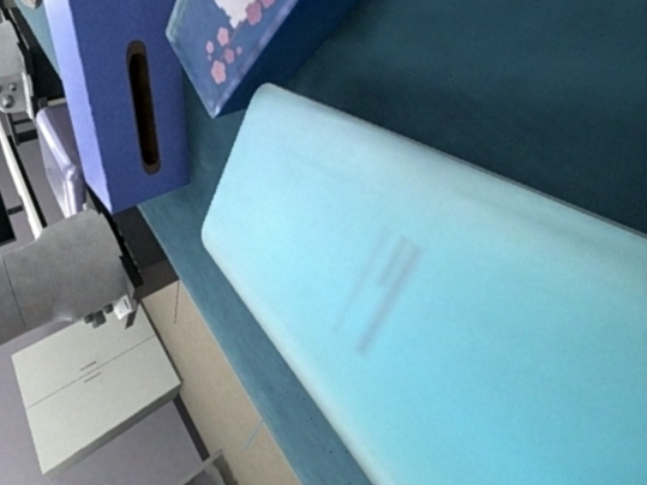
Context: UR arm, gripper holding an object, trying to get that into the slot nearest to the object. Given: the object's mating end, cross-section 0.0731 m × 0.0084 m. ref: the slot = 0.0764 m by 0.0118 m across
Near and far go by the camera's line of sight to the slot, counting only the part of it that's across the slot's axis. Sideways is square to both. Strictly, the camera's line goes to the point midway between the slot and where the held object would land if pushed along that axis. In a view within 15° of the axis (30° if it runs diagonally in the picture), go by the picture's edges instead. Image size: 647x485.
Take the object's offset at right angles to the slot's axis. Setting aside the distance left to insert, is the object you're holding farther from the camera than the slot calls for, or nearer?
Nearer
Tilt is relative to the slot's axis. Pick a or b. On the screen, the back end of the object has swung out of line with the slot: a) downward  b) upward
a
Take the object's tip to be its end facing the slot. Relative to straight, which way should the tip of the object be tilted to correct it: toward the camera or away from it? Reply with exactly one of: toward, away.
toward
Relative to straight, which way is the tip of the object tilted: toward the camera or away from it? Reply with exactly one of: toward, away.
away
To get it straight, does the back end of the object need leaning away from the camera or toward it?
Away from the camera
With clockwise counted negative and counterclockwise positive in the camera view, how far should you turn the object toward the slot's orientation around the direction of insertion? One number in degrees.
+25°
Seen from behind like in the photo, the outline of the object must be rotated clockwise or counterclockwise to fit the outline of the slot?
counterclockwise
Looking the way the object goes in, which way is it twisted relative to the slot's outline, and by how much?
Clockwise, 25°
